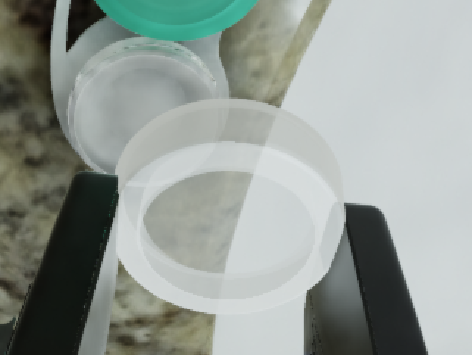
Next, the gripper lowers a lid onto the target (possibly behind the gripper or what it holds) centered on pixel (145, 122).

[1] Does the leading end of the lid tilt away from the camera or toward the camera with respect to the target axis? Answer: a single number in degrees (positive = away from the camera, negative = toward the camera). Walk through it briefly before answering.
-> If it were straight, the lid would be seen about 36° from end-on
It's seen about 38° from end-on
Its rear end leans 38 - 36 = 2° away from the camera, so its leading end points toward the camera
=> -2
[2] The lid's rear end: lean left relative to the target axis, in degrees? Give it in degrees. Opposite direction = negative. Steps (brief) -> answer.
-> Leading end at (227, 198)
10 mm back along its center line: (227, 247)
If it were straight, that would be at (241, 243)
The difference has a component of 14.3 px left
At about 8.03 px/mm, that's 14.3 / 8.03 = 1.8 mm
Its rear end leans asin(1.8 / 10) = 10° that way, so its leading end points right
=> 10
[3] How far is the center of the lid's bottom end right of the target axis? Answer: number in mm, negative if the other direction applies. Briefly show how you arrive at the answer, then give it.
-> Leading end at (227, 198), target at (145, 122)
Gap along the axis ≈ 24.5 mm
Pushed straight on, it lands at (204, 117)
Its miss has a component of 58.2 px right
Scale that way ≈ 5.79 px/mm
Offset = 58.2 / 5.79 = 10.1 mm
=> 10.1
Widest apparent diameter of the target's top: 156 px
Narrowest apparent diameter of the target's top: 138 px
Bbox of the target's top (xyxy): [67, 49, 223, 187]
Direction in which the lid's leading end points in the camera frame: [0.03, -0.47, 0.88]
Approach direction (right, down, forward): [-0.15, -0.41, 0.90]
